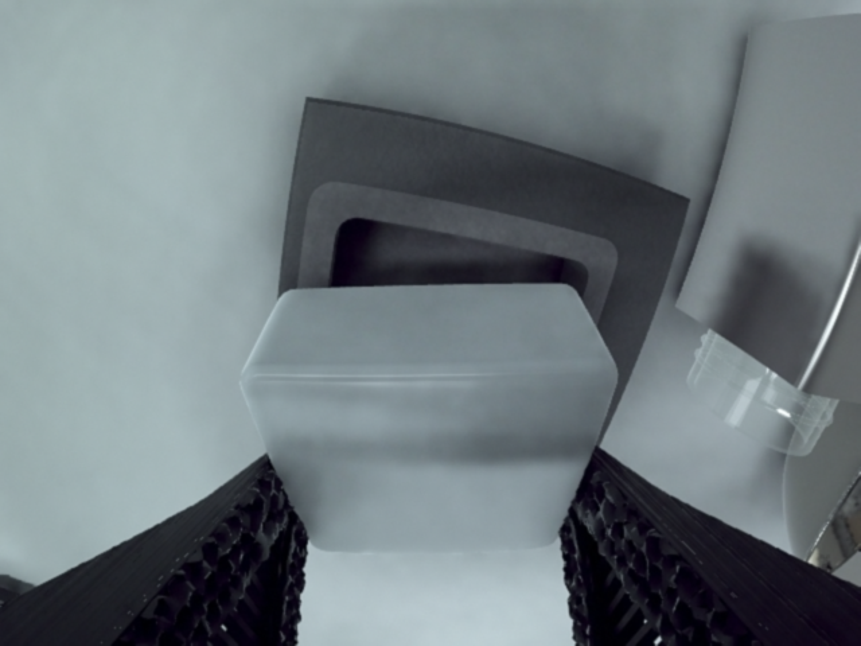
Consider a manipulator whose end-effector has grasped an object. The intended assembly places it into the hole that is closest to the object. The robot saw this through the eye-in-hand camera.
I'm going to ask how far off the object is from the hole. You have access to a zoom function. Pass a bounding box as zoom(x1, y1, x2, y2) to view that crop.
zoom(150, 110, 620, 580)
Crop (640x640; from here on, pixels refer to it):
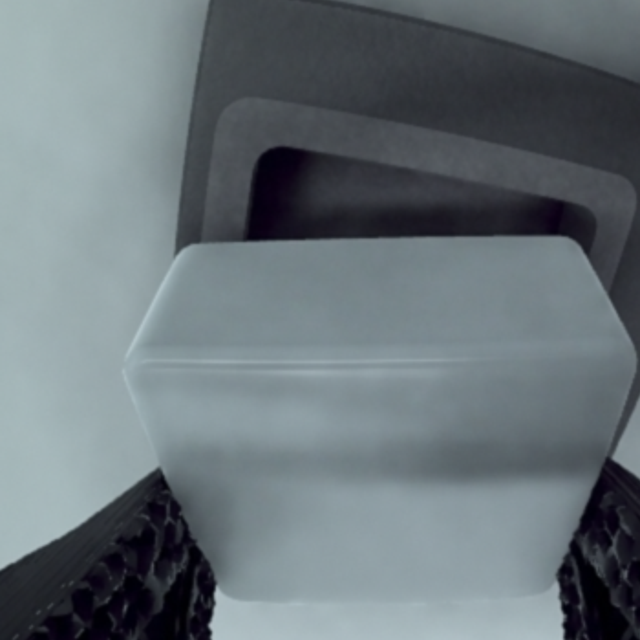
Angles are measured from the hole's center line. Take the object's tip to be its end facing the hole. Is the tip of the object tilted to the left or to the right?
The tip is tilted to the right.
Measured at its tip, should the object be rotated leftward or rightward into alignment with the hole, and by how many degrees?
Leftward, 9°
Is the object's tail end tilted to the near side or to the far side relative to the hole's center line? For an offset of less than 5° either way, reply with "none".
far side
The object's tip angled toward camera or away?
toward
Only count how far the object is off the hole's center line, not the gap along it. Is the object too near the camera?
No
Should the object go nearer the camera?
Yes
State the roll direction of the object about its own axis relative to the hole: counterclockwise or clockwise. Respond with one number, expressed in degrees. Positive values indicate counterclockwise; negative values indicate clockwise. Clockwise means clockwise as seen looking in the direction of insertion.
+14
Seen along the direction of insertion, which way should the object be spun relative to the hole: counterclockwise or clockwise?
It should be spun clockwise.
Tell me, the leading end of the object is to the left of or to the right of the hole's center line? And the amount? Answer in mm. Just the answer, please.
left, 6.1 mm
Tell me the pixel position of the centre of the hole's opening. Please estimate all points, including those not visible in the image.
(404, 341)
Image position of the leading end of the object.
(382, 395)
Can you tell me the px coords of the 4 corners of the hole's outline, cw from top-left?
(257, 141), (603, 209), (507, 480), (220, 456)
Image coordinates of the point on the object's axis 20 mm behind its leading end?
(383, 492)
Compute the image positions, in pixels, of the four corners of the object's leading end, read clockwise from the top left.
(169, 243), (587, 234), (530, 492), (240, 498)
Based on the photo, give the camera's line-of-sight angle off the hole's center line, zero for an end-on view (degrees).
29°
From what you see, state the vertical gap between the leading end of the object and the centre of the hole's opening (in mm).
9.1 mm
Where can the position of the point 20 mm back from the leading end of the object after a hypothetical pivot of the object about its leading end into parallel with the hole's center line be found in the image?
(400, 472)
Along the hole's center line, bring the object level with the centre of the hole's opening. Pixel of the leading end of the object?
(375, 367)
